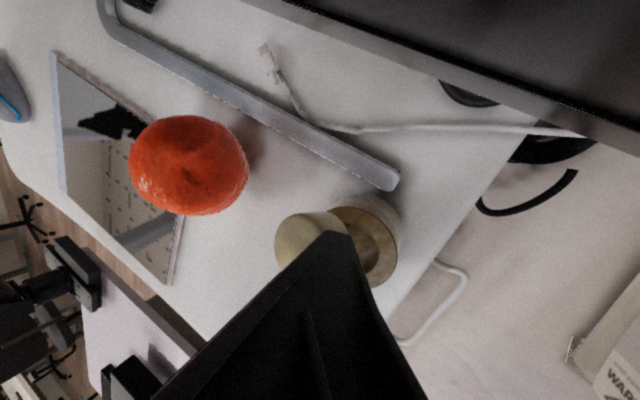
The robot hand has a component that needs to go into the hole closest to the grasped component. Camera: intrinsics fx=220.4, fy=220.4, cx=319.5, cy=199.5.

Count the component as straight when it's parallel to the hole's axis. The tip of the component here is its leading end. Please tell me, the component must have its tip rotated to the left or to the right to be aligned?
To the left.
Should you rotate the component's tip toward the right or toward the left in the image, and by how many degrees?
Toward the left, 11°
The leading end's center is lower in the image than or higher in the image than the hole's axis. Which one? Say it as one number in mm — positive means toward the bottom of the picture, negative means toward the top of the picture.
-19.5
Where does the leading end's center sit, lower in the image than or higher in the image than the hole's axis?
Higher
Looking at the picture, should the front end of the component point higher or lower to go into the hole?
higher
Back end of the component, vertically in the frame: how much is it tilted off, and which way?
12°, up
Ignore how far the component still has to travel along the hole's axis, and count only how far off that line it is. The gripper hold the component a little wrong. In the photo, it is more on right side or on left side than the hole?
Left side
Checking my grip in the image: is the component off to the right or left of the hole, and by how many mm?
Left, 4.0 mm
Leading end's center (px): [322, 243]
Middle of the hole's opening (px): [349, 250]
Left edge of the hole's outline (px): [323, 244]
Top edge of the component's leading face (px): [326, 211]
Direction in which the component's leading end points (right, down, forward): [0.57, -0.03, 0.82]
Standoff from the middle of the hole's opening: 33.6 mm
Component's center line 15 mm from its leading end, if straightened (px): [307, 258]
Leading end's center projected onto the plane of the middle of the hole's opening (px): [344, 219]
